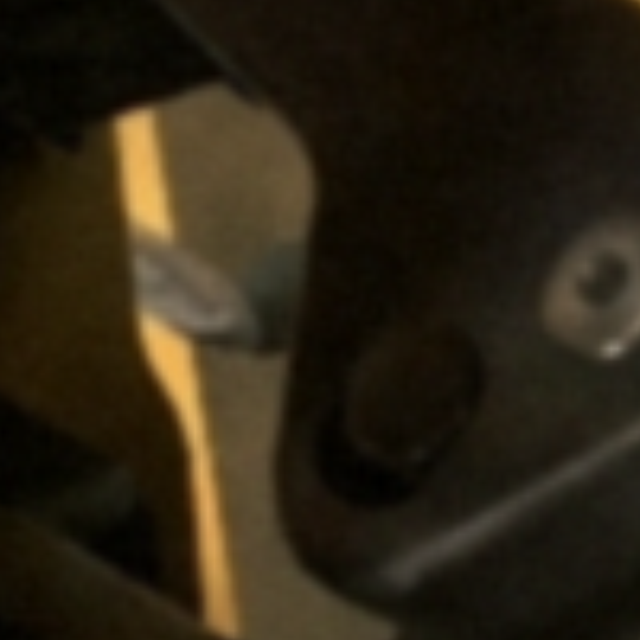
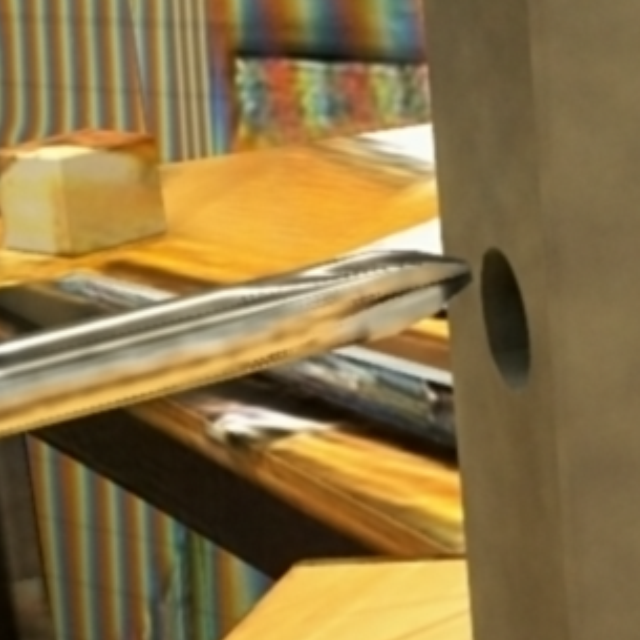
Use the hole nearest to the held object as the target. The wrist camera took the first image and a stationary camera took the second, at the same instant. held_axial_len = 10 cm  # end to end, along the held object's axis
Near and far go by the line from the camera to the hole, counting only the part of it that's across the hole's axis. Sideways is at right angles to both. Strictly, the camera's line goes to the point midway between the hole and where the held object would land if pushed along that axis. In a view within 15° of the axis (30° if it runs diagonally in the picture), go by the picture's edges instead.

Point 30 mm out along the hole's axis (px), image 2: [49, 405]
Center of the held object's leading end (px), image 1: [254, 339]
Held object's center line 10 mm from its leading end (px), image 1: [175, 288]
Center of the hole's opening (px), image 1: [277, 297]
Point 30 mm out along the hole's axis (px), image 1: [35, 156]
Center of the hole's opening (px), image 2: [504, 321]
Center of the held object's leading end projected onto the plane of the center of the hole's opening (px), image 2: [506, 264]
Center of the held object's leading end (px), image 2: [469, 270]
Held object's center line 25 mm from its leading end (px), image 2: [89, 366]
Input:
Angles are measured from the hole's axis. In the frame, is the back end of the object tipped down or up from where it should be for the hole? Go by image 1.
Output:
up
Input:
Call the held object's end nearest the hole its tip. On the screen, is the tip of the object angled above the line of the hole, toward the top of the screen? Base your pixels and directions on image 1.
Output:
No
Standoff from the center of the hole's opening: 2.6 mm
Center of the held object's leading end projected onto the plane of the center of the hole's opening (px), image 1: [274, 350]
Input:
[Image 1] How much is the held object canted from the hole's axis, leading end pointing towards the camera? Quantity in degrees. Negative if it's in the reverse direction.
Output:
3
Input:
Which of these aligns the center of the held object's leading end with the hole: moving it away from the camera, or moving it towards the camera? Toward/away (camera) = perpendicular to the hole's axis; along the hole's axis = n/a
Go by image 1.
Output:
Away
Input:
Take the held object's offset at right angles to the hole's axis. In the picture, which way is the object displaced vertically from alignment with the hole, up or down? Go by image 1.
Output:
Down
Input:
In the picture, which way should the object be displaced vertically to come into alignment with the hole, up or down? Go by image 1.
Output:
Up
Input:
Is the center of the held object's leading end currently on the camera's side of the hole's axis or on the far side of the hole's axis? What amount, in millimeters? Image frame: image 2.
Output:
Camera's side, 2.8 mm
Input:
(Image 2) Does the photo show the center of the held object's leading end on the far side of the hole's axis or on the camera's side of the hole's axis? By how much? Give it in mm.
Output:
Camera's side, 2.8 mm
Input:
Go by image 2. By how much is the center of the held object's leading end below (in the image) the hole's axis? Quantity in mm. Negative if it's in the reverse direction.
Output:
-3.7
